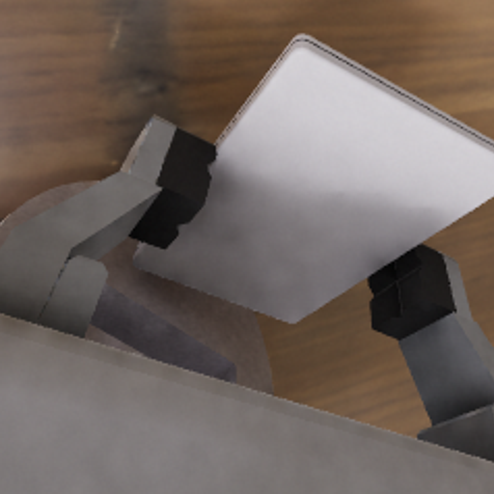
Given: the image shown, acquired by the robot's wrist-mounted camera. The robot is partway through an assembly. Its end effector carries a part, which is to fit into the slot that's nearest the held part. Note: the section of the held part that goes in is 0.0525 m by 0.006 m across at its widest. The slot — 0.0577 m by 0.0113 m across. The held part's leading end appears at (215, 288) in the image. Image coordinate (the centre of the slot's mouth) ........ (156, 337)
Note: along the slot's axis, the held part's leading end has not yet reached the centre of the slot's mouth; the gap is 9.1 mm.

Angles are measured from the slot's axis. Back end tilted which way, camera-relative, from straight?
Toward the camera.
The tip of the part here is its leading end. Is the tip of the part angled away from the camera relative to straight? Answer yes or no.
yes
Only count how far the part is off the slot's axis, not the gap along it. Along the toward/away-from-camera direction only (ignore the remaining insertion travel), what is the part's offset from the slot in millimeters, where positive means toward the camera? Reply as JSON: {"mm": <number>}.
{"mm": -18}
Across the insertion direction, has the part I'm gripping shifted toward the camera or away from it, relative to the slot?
It has shifted away from the camera.
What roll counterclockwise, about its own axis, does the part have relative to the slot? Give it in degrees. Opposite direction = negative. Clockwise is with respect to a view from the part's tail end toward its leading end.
2
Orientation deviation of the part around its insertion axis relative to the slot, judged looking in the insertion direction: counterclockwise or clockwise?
counterclockwise
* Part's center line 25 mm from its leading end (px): (262, 247)
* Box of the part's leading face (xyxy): [128, 246, 290, 326]
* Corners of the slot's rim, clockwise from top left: (67, 259), (236, 364), (235, 406), (48, 300)
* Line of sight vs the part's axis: 36°
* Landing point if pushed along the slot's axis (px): (192, 304)
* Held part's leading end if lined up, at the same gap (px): (181, 319)
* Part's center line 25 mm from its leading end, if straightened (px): (283, 242)
